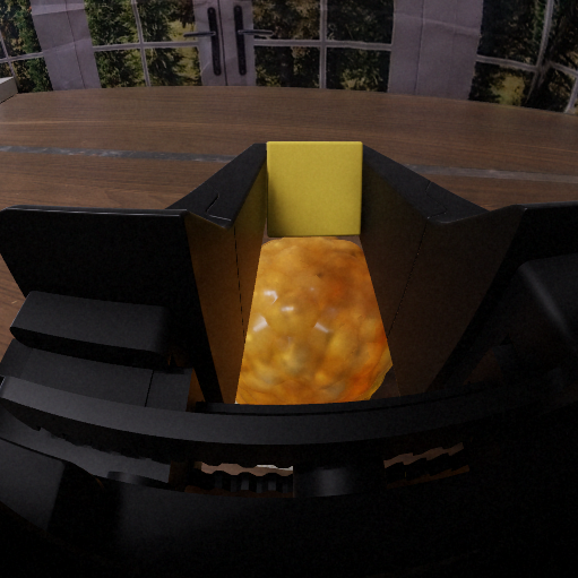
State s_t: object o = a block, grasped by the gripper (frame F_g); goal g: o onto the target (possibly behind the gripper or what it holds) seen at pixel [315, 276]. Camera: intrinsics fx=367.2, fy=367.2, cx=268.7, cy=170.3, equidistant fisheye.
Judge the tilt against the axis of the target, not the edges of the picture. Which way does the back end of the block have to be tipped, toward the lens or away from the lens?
Toward the lens
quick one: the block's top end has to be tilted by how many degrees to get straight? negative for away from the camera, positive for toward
+27°
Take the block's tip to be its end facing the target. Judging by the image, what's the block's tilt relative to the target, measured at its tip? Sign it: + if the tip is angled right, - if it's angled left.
2°
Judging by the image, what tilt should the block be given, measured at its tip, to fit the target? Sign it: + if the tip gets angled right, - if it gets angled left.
-2°
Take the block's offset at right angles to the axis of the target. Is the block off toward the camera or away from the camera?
toward the camera
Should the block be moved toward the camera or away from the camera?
away from the camera
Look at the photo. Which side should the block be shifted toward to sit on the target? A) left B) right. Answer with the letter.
B
